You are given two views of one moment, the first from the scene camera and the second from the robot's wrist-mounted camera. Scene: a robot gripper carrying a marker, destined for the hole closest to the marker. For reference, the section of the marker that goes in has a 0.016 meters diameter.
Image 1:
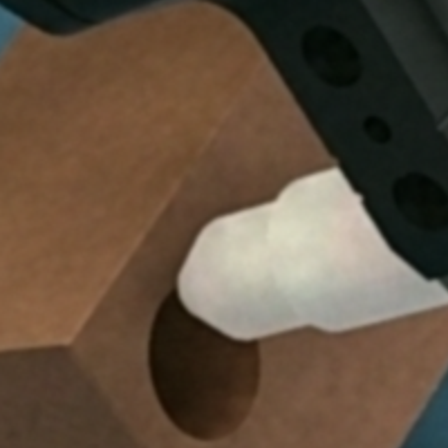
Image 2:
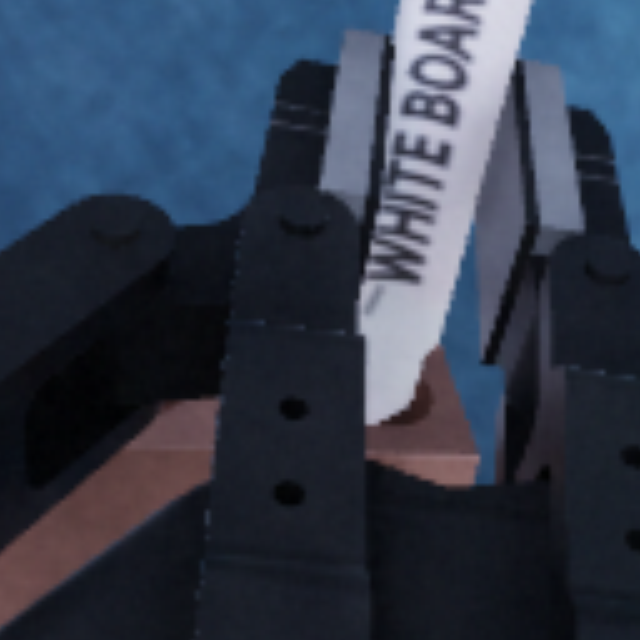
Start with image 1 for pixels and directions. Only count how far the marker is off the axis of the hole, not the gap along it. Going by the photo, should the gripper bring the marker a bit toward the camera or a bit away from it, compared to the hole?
A bit away from the camera, 1.0 mm.
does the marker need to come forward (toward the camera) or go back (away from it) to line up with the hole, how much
back, 1.0 mm
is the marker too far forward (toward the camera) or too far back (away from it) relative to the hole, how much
too far forward, 1.0 mm
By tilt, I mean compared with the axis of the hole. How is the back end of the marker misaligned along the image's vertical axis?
Tilted up
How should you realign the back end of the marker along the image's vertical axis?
Tilt it down
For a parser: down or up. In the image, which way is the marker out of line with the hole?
up
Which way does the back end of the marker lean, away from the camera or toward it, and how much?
Toward the camera, 2.8 degrees.
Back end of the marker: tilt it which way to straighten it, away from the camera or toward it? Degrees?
Away from the camera, 2.8°
